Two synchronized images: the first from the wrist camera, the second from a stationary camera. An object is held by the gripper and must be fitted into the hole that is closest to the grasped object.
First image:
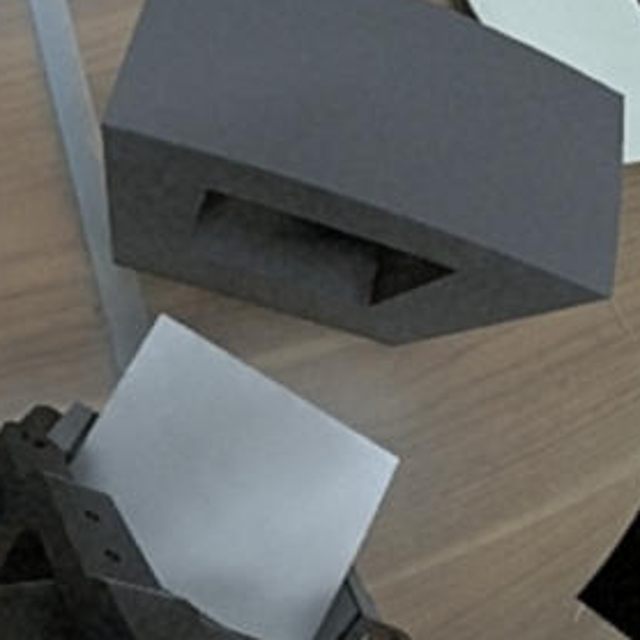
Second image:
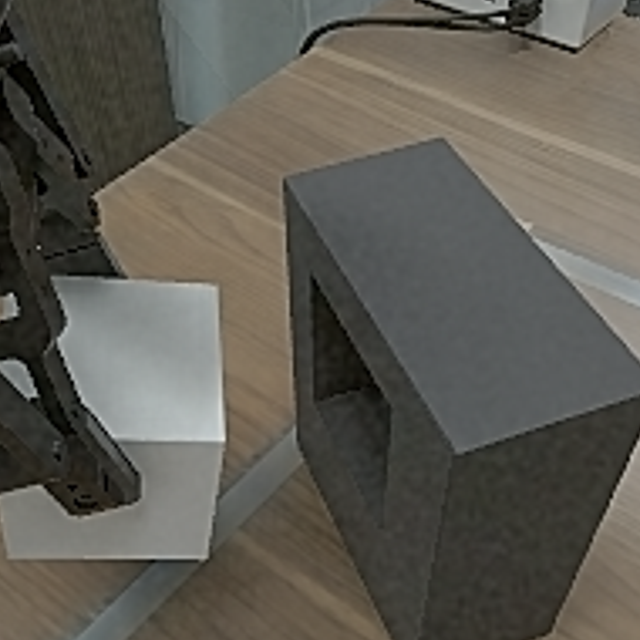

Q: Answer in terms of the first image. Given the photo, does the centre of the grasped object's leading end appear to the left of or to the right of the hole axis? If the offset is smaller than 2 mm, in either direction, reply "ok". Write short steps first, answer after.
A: Leading end at (244,410), hole at (304,258)
Gap along the axis ≈ 46.1 mm
Pushed straight in, it lands at (286,249)
Its miss has a component of 19.4 px left
Scale that way ≈ 3.52 px/mm
Offset = 19.4 / 3.52 = 5.5 mm
Final answer: left

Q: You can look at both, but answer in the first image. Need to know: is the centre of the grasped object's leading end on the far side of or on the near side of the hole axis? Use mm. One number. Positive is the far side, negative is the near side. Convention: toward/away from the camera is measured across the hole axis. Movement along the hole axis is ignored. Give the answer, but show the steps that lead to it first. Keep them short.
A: The first image: leading end at (244,410), hole at (304,258)
The second image: leading end at (212,425), hole at (346,405)
Let g be the gap along the axis, d the offset away from the first image's camera, and s the offset to the right in the first image
s ≈ -5.5 mm
In the first image it looks 43.2 mm out along the axis: 0.96 g + 0.27 d = 43.2
In the second image it looks -6.8 mm across the axis (down is positive): 0.76 d + 0.65 s = -6.8
Solving: g = 46.2 mm, d = -4.2 mm
Final answer: -4.2

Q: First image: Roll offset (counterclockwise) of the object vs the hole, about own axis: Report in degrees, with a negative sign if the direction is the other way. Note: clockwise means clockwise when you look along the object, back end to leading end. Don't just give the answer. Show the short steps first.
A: Across its leading end, its midline runs from (141,347) to (342,468)
Matched to the hole, that would run from (140,348) to (344,468)
So it's rolled about 3° clockwise
Final answer: -3

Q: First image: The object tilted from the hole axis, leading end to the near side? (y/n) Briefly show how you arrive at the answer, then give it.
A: If it were straight, the object would be seen about 88° from end-on
It's seen about 74° from end-on
Its back end leans 88 - 74 = 14° to the near side, so its leading end points to the far side
Final answer: no
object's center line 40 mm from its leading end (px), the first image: (173,540)
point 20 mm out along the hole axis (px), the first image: (287,325)
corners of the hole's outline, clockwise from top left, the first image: (207,188), (459,270), (368,307), (183,250)
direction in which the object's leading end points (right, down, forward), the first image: [0.48, -0.82, 0.30]
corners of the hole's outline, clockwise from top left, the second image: (310,270), (392,409), (381,533), (313,402)
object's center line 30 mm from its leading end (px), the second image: (121,422)
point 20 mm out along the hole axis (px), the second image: (292,422)
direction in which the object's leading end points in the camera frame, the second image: [0.99, 0.03, 0.17]
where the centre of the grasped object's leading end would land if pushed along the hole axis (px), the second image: (340,386)
